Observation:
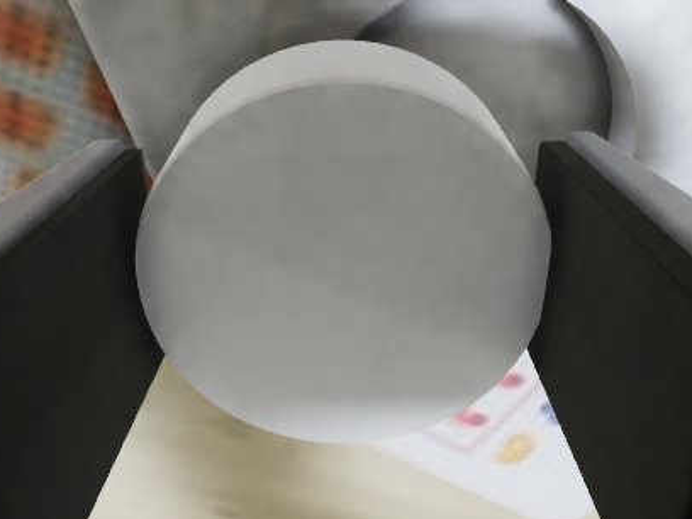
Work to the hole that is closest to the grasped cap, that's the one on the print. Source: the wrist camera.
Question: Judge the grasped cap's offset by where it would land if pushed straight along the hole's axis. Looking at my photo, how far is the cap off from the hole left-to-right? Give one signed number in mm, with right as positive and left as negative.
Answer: -20.9 mm
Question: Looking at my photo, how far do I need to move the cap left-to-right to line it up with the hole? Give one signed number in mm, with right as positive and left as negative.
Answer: +20.9 mm
